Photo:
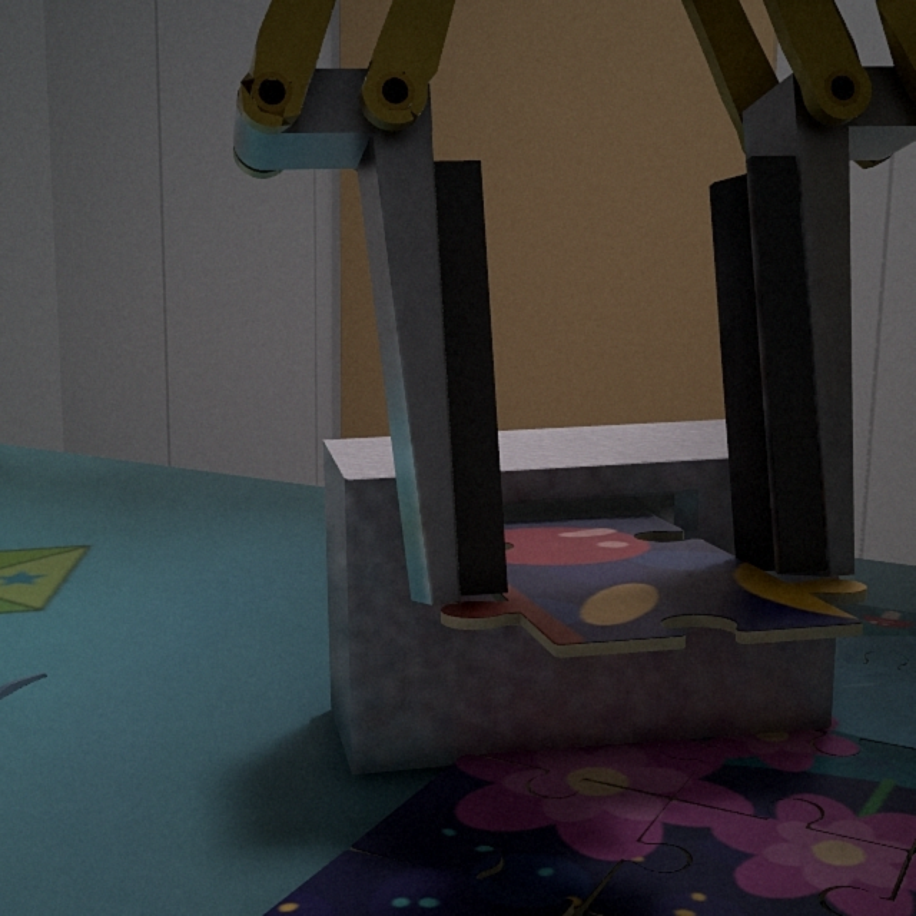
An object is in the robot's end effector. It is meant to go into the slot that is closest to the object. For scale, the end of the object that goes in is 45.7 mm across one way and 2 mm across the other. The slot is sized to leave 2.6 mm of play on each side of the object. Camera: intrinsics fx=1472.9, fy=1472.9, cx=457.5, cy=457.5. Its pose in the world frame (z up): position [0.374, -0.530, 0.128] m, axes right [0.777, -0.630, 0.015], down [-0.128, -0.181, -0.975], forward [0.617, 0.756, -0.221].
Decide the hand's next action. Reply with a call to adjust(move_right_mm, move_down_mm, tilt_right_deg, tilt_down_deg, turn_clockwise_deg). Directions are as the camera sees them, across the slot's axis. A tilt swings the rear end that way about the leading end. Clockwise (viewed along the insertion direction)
adjust(2.8, -0.2, -1, 5, -1)

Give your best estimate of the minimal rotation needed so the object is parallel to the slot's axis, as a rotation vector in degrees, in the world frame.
[4, -2, -1]

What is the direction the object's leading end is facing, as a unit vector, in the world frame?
[0.45, 0.89, -0.08]

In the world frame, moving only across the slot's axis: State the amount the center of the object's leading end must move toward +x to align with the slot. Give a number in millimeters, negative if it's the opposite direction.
3

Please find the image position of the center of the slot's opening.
x=552, y=519

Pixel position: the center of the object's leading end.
x=542, y=524

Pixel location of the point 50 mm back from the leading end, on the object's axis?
x=624, y=579

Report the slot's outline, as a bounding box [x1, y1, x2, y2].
[426, 494, 674, 545]

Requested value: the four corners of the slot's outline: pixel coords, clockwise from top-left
x=426, y=509, x=674, y=494, x=673, y=528, x=426, y=545

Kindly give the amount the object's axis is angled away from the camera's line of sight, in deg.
19 degrees

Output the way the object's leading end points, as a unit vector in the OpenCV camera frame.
[-0.21, -0.14, 0.97]

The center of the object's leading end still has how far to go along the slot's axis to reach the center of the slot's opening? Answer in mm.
2 mm

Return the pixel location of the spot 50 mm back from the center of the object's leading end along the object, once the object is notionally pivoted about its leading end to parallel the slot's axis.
x=620, y=604

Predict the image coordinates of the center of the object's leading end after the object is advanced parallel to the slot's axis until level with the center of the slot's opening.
x=538, y=521
